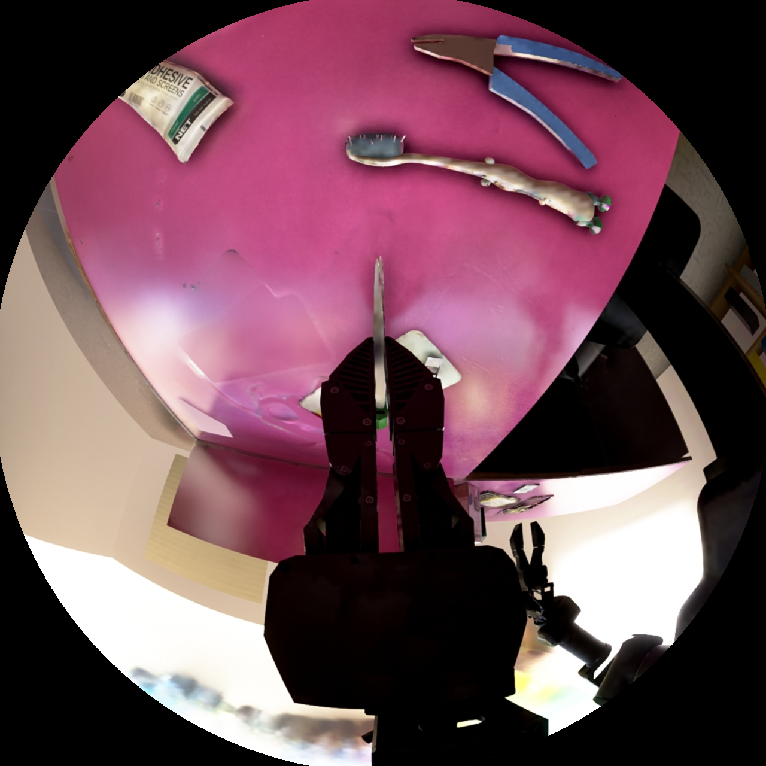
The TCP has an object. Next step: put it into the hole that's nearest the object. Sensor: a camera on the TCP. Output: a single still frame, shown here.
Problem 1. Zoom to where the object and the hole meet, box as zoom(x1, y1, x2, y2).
zoom(330, 360, 430, 460)
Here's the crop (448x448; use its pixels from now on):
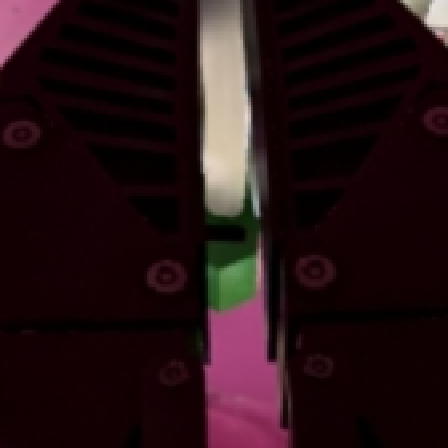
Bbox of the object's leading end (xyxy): [209, 206, 240, 217]
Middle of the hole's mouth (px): (221, 233)
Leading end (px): (224, 211)
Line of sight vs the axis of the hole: 33.2 deg
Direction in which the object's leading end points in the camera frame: [-0.01, 0.64, 0.77]
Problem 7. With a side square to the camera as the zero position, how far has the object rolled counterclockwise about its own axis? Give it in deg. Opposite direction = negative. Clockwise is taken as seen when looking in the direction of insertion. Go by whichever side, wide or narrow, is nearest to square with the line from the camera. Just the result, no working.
-7.8
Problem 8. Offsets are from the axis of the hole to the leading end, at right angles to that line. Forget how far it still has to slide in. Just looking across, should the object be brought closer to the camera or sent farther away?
closer
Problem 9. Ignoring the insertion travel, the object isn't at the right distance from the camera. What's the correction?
Bring it closer to the camera.
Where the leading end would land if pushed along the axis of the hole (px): (224, 215)
